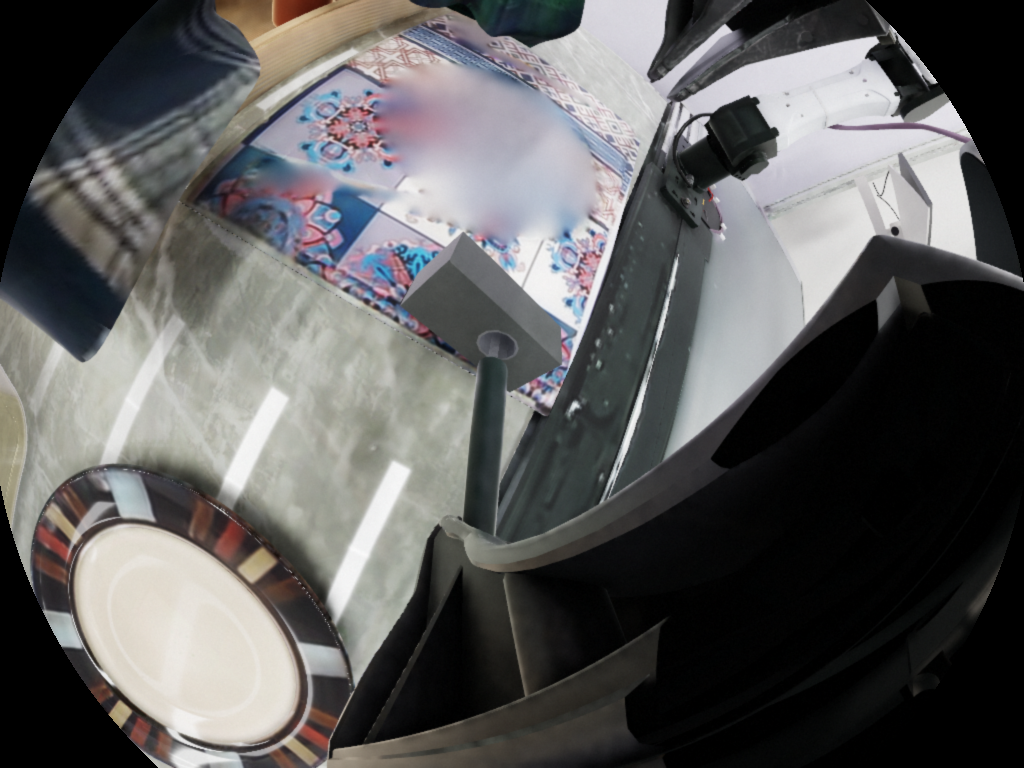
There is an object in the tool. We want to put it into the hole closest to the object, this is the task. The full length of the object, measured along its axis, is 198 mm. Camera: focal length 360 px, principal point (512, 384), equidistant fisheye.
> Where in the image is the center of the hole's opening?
(497, 345)

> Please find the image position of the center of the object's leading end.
(493, 363)

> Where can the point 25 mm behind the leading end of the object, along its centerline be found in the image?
(489, 402)

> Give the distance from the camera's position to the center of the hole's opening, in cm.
16.6 cm

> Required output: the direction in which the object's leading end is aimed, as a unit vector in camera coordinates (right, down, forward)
[0.02, -0.65, 0.76]

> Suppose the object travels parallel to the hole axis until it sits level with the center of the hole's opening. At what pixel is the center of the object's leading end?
(496, 344)

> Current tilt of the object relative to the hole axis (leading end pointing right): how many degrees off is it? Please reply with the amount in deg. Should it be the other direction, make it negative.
-2

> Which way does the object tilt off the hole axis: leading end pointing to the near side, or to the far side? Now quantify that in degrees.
Far side, 8°

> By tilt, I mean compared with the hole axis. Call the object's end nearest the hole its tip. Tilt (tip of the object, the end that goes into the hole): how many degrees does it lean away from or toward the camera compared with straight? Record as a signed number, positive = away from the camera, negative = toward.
8°
